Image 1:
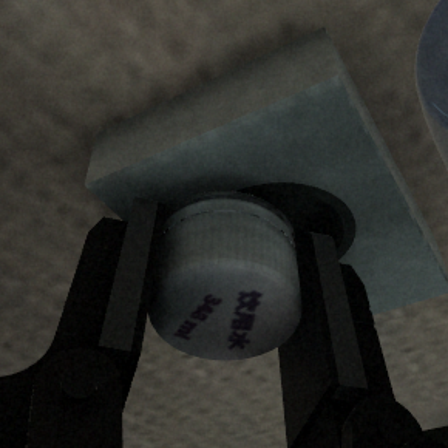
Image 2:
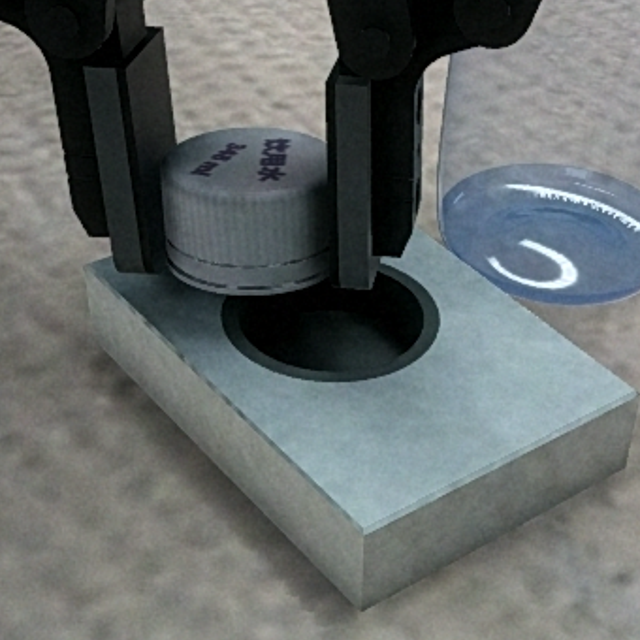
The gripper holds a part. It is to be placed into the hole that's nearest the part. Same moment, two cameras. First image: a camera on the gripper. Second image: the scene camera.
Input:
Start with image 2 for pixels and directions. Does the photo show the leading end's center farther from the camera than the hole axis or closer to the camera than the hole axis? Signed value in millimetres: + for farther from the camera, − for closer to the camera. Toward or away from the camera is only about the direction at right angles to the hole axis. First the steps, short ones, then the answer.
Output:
Image 2: leading end at (256, 254), hole at (332, 314)
Image 1: leading end at (224, 244), hole at (275, 237)
Let g be the gap along the axis, d the offset away from image 2's camera, and s the offset to the right in image 2
s ≈ -13.1 mm
In image 2 it looks 10.3 mm out along the axis: 0.81 g + 0.59 d + 0.02 s = 10.3
In image 1 it looks 0.5 mm out along the axis: 0.8 g - 0.59 d + 0.12 s = 0.5
Solving: g = 7.8 mm, d = 7.1 mm
Final answer: +7.1

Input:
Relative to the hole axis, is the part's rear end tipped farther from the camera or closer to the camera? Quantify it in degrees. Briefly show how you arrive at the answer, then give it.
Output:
Leading end at (256, 254)
10 mm back along its center line: (252, 202)
If it were straight, that would be at (255, 206)
The difference has a component of 3.7 px farther from the camera
At about 3.06 px/mm, that's 3.7 / 3.06 = 1.2 mm
Its rear end leans asin(1.2 / 10) = 7° that way, so its leading end points closer to the camera
Final answer: 7 degrees farther

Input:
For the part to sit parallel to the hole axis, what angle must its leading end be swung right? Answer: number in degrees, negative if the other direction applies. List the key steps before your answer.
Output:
Leading end at (256, 254)
10 mm back along its center line: (252, 202)
If it were straight, that would be at (255, 206)
The difference has a component of 2.4 px left
At about 5.88 px/mm, that's 2.4 / 5.88 = 0.4 mm
Its rear end leans asin(0.4 / 10) = 2° that way, so its leading end points right
Final answer: -2
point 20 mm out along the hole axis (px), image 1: (283, 313)
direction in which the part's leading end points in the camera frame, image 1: [0.00, -0.54, 0.84]
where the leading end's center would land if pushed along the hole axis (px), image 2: (258, 290)
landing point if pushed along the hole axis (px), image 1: (224, 216)
